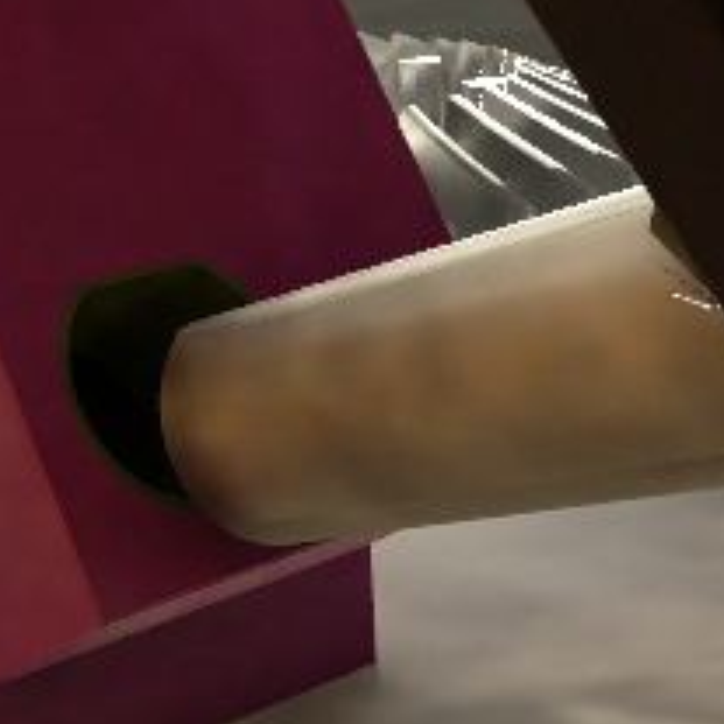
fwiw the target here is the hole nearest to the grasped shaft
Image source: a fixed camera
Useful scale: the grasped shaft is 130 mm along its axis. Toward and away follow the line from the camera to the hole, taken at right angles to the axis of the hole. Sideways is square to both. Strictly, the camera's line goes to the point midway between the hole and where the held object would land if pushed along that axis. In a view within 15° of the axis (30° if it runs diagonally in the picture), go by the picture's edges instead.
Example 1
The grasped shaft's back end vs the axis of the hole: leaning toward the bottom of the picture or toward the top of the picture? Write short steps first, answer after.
Leading end at [256, 417]
30 mm back along its center line: [525, 357]
If it were straight, that would be at [506, 270]
The difference has a component of 83.6 px toward the bottom of the picture
At about 15.36 px/mm, that's 83.6 / 15.36 = 5.4 mm
Its back end leans asin(5.4 / 30) = 10° that way, so its leading end points toward the top of the picture
Final answer: down

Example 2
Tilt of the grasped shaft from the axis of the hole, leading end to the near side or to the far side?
far side

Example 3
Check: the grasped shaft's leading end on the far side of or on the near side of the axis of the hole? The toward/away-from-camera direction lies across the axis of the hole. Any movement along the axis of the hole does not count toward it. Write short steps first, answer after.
Leading end at [256, 417], hole at [181, 375]
Gap along the axis ≈ 3.5 mm
Pushed straight in, it lands at [232, 431]
Its miss has a component of 12.7 px to the far side
Scale that way ≈ 9.78 px/mm
Offset = 12.7 / 9.78 = 1.3 mm
Final answer: far side
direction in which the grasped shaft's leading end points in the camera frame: [-0.51, 0.22, 0.83]
